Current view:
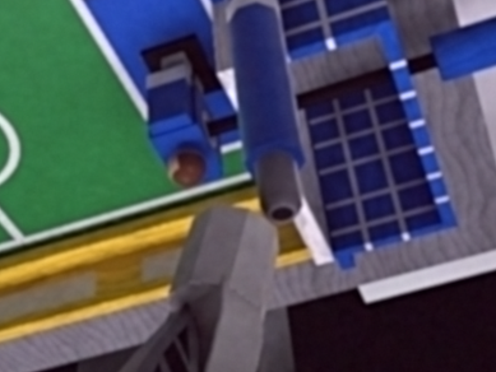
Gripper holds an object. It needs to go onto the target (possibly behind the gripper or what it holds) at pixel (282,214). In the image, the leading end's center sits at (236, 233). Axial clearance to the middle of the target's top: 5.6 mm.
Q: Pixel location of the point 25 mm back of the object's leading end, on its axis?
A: (204, 348)
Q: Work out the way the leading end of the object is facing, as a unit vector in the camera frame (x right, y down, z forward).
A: [0.23, -0.63, 0.74]
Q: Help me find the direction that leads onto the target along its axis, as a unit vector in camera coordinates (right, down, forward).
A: [-0.06, -0.67, 0.74]
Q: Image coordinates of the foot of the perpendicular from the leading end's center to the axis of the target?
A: (286, 237)
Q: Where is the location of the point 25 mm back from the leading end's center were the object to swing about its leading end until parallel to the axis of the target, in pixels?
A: (247, 354)
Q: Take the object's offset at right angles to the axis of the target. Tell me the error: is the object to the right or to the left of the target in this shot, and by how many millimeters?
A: To the left, 9 millimeters
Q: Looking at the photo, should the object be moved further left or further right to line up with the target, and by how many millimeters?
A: Further right, 9 mm
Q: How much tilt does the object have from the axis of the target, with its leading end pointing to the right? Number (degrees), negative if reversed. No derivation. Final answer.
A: 16
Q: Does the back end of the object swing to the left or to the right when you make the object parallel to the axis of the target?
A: Right
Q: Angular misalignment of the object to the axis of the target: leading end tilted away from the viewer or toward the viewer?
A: Away
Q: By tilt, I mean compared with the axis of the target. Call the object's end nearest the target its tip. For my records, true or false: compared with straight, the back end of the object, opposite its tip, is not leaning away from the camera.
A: True
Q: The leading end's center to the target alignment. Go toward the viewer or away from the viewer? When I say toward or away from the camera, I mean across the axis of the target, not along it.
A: Away
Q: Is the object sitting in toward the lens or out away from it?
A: in
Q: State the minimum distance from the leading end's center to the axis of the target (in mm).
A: 10 mm
